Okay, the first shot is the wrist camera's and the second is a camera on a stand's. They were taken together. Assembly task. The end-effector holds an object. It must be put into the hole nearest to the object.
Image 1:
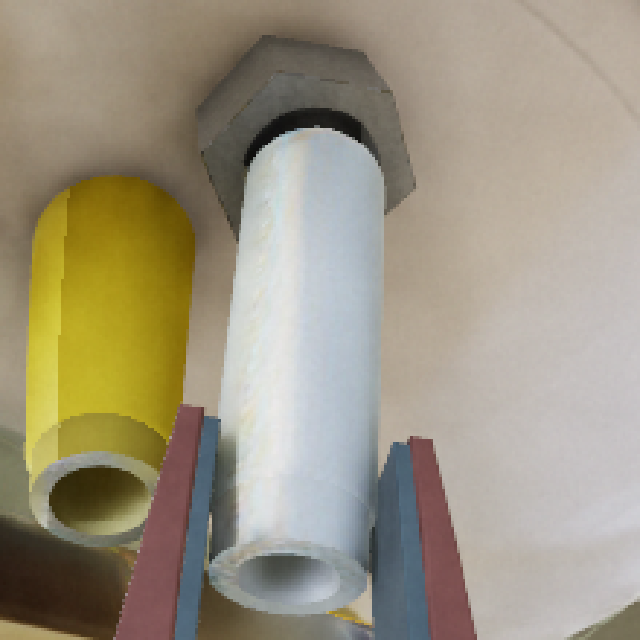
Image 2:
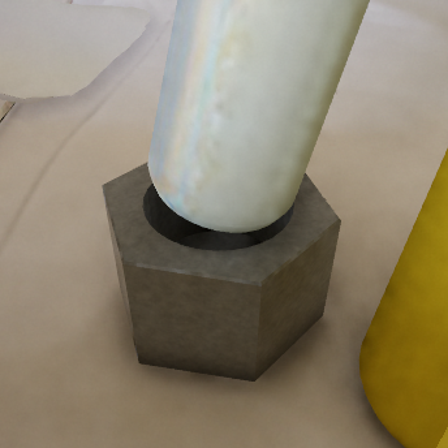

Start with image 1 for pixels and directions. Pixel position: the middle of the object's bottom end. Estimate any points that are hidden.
(315, 180)
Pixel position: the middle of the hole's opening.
(312, 170)
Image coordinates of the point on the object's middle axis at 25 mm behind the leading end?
(311, 236)
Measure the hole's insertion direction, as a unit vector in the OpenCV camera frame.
[-0.13, -0.74, 0.66]
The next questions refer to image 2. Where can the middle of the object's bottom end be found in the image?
(221, 183)
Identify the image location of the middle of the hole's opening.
(219, 200)
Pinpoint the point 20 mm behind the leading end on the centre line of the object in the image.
(240, 114)
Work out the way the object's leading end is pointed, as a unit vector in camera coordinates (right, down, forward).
[-0.26, 0.65, 0.71]
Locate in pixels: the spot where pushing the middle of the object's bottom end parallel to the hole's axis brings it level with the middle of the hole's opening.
(221, 199)
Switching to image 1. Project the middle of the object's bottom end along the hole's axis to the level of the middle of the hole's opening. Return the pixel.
(313, 172)
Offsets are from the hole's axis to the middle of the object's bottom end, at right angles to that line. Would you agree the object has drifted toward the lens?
No
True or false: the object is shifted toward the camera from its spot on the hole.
False
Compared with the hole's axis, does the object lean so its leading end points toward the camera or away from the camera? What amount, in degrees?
Toward, 4°
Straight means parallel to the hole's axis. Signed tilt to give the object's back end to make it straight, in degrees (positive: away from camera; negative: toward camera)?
-4°
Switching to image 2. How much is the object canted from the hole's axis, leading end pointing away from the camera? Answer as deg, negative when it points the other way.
6
